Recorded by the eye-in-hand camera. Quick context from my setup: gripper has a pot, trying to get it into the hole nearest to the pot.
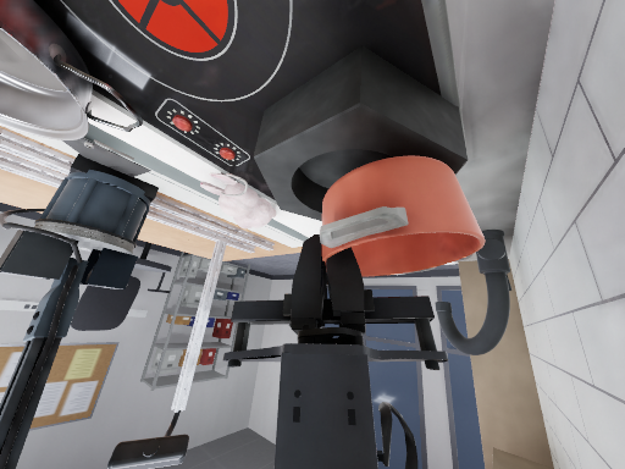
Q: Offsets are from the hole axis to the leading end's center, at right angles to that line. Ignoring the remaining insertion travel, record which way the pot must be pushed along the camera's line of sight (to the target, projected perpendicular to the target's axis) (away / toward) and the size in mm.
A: Away, 5 mm
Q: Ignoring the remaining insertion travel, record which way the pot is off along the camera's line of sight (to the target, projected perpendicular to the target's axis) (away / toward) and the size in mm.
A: Toward, 5 mm
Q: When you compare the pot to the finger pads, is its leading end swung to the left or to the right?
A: left
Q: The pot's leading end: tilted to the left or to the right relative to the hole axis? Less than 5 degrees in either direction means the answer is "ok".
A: left
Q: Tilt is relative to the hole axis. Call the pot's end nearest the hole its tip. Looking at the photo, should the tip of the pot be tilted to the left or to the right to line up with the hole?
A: To the right.
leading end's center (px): [382, 195]
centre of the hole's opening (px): [350, 191]
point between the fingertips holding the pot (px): [325, 241]
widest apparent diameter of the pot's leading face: 128 px
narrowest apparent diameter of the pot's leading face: 61 px
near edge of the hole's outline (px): [345, 149]
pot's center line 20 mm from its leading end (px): [388, 223]
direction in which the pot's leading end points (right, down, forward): [-0.05, -0.92, 0.38]
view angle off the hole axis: 58.2 degrees
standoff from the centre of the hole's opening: 7 mm
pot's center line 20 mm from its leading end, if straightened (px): [383, 224]
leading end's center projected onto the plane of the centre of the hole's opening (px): [382, 186]
